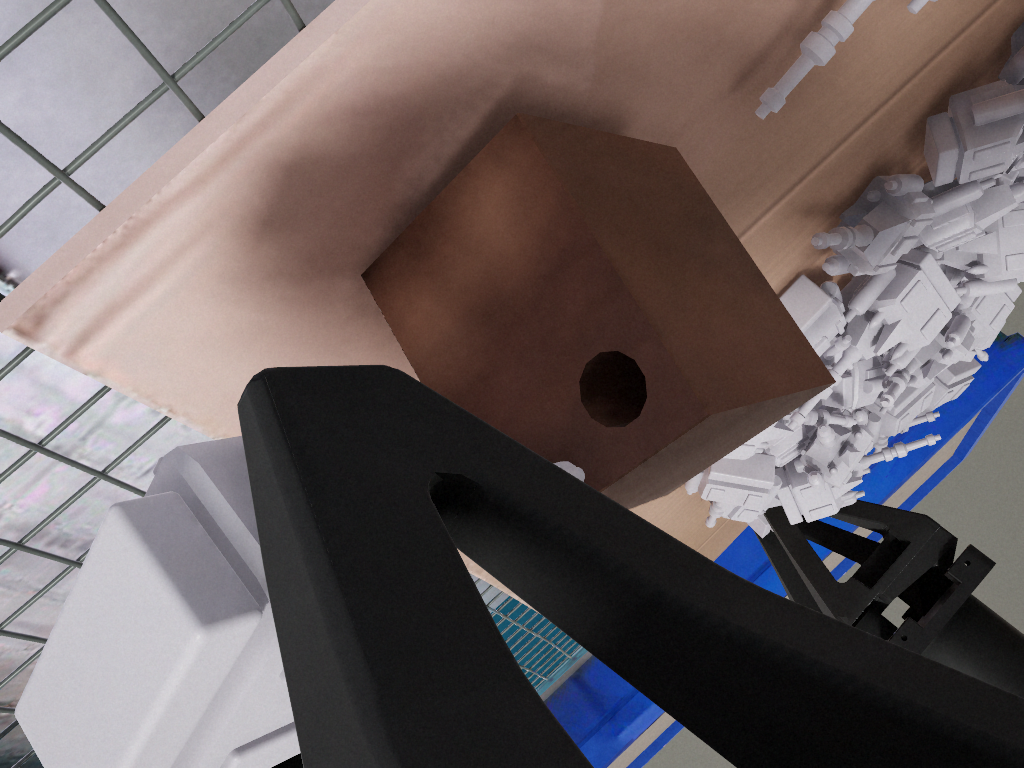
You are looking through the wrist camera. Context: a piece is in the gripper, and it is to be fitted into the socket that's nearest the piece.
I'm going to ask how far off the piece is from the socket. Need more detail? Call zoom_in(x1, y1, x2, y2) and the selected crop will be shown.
zoom_in(430, 280, 760, 610)
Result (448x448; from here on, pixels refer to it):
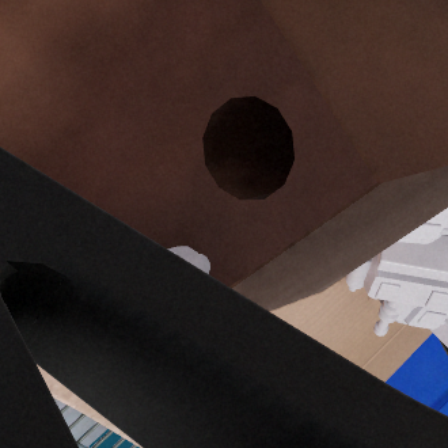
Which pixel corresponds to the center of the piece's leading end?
(200,265)
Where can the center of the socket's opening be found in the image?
(247,148)
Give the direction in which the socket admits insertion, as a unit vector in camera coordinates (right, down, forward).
[0.58, -0.09, 0.81]
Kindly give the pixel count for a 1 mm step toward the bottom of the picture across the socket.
10.4
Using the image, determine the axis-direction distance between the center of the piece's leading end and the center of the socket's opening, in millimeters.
10.7
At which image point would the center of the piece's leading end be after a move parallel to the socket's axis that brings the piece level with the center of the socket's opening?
(258,248)
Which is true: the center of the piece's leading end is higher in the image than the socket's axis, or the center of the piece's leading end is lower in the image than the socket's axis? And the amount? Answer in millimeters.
9.5 mm lower
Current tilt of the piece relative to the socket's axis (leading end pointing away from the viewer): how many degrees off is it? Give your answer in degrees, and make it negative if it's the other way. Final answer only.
-1
